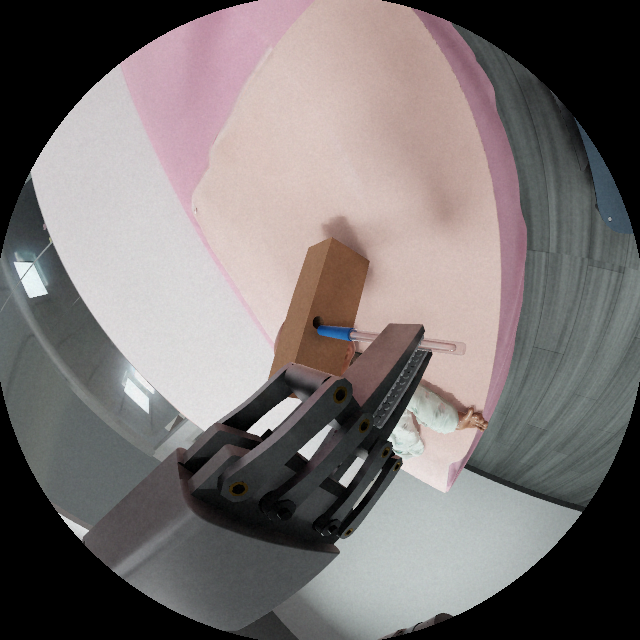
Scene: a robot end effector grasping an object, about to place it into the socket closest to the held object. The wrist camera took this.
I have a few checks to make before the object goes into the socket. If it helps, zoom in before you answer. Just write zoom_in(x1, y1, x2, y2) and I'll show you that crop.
zoom_in(290, 270, 390, 370)
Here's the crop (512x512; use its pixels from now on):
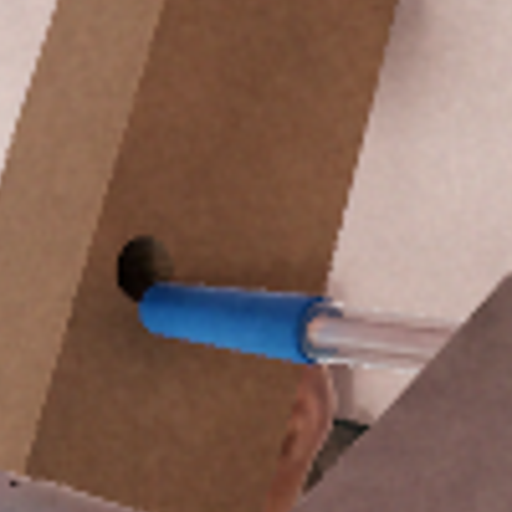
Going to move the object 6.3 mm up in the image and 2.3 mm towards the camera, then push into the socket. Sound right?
Yes. It's already straight, so go ahead.
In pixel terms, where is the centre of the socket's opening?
[144, 269]
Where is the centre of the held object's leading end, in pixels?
[158, 308]
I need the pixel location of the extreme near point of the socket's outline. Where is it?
[116, 266]
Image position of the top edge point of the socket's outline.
[148, 236]
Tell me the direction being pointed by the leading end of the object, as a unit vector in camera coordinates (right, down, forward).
[-0.56, -0.04, 0.83]
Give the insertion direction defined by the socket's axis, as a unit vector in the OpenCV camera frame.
[-0.53, -0.04, 0.84]
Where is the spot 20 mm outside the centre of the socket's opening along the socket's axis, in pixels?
[212, 275]
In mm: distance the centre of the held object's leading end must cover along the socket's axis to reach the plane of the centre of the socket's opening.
2.1 mm
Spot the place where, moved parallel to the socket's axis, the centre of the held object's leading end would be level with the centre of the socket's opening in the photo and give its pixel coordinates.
[151, 307]
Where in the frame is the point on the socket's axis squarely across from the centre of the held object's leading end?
[151, 270]
